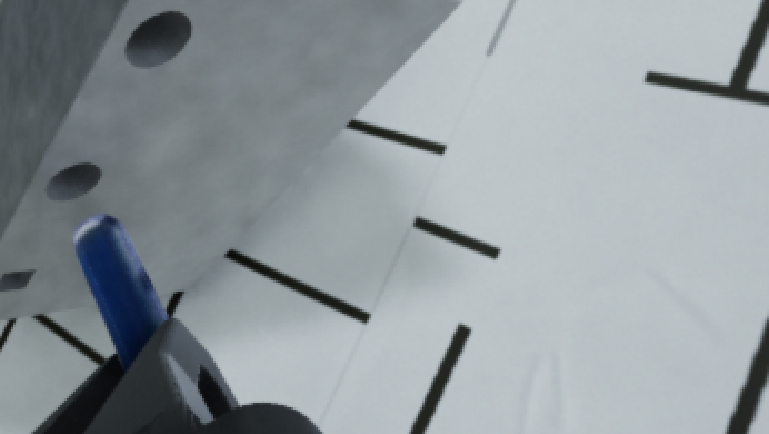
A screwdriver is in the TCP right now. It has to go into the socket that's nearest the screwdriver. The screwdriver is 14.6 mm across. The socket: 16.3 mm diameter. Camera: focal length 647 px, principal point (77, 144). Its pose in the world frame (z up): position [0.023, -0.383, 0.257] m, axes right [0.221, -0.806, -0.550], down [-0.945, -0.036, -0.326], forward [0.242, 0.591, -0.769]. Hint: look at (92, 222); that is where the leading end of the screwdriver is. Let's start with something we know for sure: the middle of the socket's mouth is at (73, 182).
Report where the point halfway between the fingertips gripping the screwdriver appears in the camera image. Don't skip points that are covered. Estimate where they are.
(159, 356)
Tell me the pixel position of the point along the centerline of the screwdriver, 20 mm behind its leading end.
(121, 288)
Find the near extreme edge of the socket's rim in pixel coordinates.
(66, 167)
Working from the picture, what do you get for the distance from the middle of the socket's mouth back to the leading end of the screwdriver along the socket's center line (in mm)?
12.3
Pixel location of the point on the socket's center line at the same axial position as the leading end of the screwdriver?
(90, 219)
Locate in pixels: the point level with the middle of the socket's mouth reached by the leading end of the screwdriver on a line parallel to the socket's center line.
(75, 186)
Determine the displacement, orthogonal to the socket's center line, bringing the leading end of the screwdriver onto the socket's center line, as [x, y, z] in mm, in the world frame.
[0.5, -0.6, 2.0]
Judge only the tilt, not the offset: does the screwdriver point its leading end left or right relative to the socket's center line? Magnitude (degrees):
0 degrees
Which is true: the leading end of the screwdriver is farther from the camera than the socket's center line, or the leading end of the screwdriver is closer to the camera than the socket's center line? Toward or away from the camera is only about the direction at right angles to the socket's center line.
Farther
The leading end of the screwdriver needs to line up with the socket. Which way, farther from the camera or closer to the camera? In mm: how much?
2.1 mm closer
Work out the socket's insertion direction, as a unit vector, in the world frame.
[0.76, 0.65, 0.00]
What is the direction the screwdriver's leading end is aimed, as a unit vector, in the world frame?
[0.76, 0.65, -0.02]
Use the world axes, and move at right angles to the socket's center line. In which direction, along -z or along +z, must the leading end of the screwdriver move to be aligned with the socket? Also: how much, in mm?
2.0 mm +z
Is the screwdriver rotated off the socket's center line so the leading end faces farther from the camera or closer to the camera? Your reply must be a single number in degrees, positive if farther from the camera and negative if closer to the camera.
+1
